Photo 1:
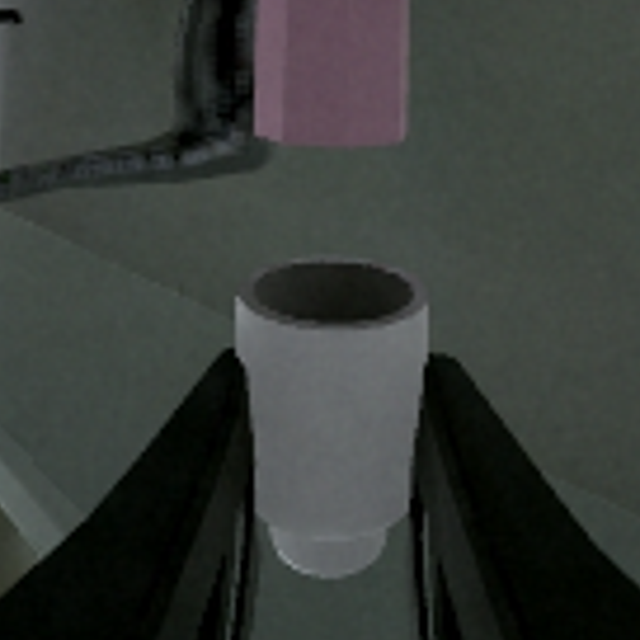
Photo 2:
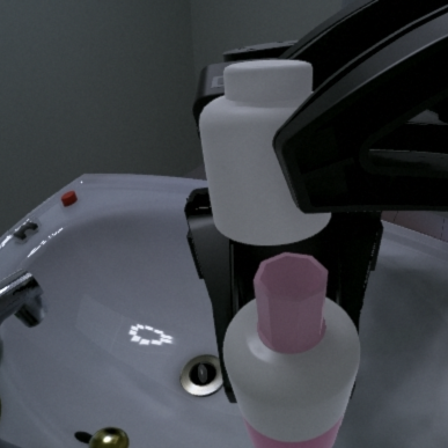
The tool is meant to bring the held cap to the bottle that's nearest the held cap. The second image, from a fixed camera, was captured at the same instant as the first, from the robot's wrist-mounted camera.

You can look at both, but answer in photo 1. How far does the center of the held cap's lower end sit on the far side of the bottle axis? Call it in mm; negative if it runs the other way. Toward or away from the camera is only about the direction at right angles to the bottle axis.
4.6

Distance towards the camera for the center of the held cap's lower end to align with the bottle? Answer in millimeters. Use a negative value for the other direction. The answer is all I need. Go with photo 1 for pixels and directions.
4.6

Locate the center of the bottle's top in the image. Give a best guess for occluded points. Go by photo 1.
(331, 134)

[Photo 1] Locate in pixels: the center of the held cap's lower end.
(333, 288)

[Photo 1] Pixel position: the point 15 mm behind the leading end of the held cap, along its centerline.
(330, 413)

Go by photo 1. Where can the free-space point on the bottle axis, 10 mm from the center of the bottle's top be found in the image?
(330, 219)

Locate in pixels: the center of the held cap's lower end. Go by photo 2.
(272, 210)

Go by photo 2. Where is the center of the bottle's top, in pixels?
(291, 275)

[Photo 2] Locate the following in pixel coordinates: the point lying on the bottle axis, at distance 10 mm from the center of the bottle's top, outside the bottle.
(292, 242)

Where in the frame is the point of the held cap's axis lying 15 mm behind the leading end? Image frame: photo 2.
(269, 141)

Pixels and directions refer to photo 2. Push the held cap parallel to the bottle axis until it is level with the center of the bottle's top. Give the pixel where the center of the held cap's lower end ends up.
(274, 281)

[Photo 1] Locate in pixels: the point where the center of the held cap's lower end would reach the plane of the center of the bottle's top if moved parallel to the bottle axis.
(335, 128)
